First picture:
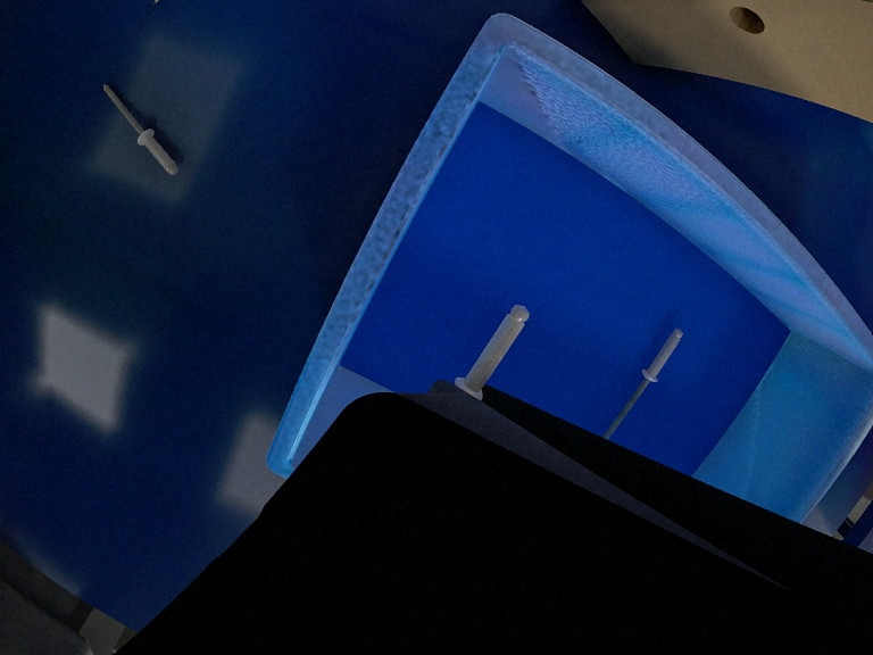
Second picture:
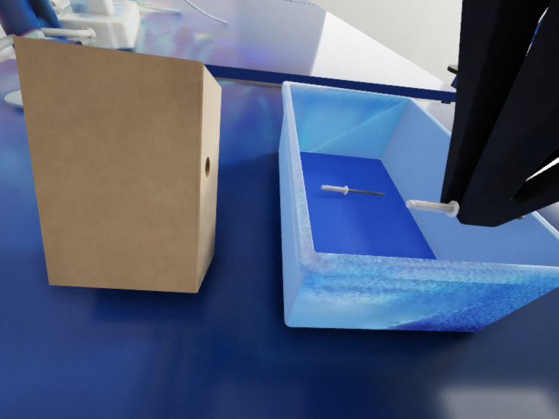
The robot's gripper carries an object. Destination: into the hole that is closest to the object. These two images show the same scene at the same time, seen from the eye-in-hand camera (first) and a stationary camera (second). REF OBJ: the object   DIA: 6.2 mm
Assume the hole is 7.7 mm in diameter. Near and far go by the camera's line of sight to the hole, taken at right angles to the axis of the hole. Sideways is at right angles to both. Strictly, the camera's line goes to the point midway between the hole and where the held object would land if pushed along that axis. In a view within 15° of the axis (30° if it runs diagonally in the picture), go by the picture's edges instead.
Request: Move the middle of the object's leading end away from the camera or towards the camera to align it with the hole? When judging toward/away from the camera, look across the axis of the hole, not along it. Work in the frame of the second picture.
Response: away
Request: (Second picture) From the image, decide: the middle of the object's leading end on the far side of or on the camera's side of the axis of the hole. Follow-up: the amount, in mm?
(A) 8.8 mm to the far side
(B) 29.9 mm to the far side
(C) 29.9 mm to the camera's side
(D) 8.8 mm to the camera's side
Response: D
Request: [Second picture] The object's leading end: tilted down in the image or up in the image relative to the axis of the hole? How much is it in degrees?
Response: up, 1.1°
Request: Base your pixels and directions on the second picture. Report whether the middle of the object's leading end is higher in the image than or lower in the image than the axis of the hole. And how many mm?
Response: lower, 6.0 mm
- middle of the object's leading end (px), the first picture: (524, 306)
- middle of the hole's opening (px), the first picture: (746, 20)
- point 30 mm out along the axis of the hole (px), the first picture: (691, 134)
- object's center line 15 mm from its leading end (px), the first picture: (477, 377)
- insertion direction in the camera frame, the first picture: [0.49, -0.83, -0.27]
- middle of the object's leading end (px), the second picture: (406, 203)
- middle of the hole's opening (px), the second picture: (207, 167)
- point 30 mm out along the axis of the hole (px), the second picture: (289, 175)
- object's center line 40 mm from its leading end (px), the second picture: (508, 215)
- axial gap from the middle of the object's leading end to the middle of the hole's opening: 72.1 mm
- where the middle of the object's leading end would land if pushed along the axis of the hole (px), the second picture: (200, 184)
